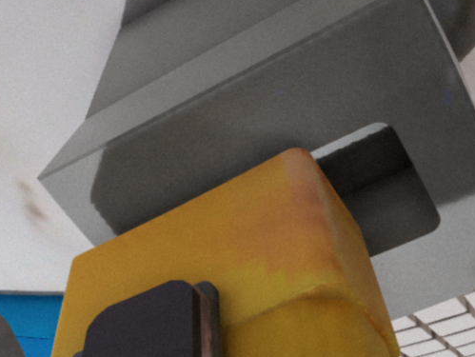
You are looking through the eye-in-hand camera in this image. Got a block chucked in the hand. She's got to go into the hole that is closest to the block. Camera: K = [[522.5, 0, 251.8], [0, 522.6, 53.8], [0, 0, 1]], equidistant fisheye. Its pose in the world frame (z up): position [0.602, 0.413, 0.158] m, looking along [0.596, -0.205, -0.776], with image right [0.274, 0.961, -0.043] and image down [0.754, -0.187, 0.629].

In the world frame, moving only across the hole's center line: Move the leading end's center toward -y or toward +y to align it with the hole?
+y
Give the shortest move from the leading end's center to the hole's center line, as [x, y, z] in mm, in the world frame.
[1.7, 17.4, 0.6]
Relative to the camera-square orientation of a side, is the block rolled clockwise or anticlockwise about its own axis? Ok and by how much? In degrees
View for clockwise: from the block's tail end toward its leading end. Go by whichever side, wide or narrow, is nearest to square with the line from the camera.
anticlockwise, 32 degrees
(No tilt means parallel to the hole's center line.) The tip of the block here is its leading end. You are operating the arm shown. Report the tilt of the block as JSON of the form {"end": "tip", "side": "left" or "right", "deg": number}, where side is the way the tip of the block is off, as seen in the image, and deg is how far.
{"end": "tip", "side": "left", "deg": 12}
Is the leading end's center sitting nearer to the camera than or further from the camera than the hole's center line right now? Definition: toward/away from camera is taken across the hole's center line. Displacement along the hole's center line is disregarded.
further
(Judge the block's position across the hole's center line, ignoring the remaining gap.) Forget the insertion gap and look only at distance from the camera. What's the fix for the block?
Move it toward the camera.
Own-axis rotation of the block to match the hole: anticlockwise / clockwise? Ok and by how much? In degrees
anticlockwise, 1 degree
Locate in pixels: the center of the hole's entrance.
(290, 230)
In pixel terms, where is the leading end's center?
(213, 252)
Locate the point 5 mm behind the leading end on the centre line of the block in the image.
(213, 267)
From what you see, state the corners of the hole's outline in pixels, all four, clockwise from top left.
(141, 224), (387, 116), (445, 226), (216, 309)
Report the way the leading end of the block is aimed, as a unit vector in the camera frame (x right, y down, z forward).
[-0.08, -0.38, 0.92]
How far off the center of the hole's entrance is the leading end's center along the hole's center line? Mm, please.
7.5 mm
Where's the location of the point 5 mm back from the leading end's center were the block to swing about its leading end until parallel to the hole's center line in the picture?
(209, 267)
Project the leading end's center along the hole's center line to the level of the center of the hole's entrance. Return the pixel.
(218, 232)
